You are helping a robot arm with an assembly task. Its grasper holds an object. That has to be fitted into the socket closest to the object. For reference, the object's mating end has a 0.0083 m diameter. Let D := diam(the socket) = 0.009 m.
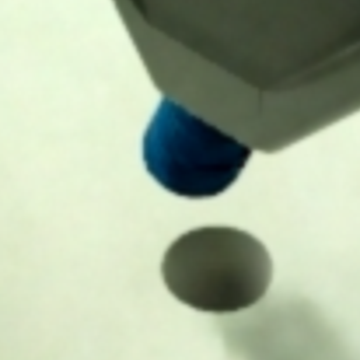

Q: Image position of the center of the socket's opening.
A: [218, 268]
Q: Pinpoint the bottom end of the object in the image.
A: [192, 153]
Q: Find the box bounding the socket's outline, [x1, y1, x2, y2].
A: [163, 226, 273, 311]
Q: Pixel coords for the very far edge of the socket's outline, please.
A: [219, 225]
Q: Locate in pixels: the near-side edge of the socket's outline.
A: [217, 311]
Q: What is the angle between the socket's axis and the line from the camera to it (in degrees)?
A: 39.6 deg
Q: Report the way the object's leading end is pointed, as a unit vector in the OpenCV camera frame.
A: [-0.23, 0.42, 0.88]
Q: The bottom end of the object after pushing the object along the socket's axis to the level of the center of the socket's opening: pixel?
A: [190, 241]
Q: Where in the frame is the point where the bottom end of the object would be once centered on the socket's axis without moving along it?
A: [220, 179]
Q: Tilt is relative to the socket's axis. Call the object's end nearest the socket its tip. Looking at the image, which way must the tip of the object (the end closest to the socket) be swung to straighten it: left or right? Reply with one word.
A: right
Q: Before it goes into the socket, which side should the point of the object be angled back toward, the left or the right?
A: It should be angled back toward the right.
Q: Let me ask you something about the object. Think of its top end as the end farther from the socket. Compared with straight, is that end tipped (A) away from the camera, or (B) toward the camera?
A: B
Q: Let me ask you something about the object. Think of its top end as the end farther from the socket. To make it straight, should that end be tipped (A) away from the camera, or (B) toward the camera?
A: A
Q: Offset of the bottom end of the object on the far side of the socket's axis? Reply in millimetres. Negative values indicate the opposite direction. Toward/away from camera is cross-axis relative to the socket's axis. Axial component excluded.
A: 2.7
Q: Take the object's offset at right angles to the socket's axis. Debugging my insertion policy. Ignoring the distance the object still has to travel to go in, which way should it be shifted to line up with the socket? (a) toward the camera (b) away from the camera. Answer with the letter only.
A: a
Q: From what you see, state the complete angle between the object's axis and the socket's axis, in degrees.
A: 20.5 deg
